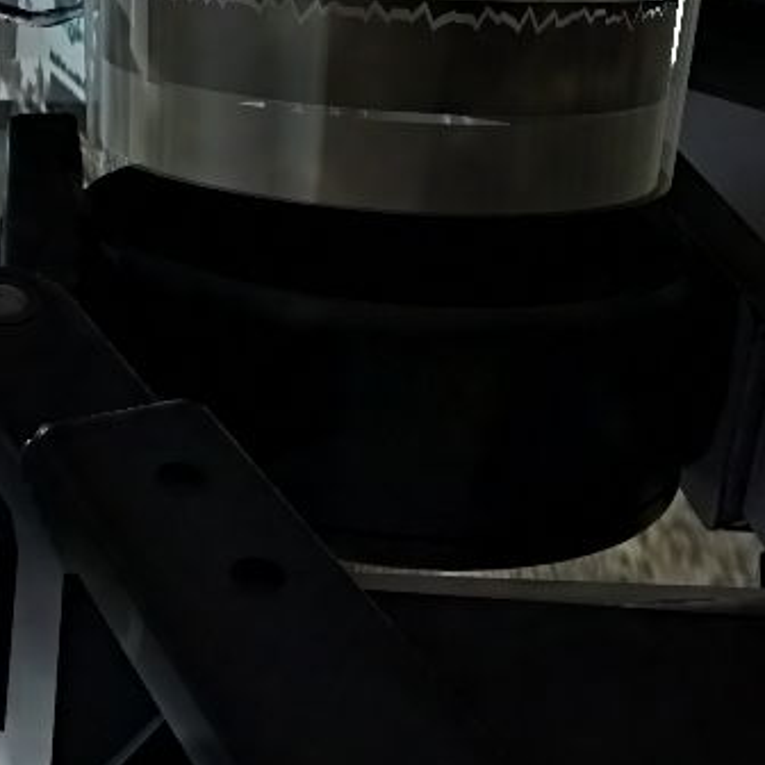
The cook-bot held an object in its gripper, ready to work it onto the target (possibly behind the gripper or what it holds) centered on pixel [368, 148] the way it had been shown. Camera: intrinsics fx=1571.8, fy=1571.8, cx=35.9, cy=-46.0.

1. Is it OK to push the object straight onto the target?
No. Shift the object 7.8 mm to the near side. Then push it straight on.
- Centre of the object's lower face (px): (373, 215)
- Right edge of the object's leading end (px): (693, 245)
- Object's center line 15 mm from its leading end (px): (363, 375)
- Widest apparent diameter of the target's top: 586 px
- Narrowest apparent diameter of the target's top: 108 px
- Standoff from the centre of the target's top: 7.6 mm
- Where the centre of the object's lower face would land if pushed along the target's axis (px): (378, 133)
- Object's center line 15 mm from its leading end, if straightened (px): (363, 376)
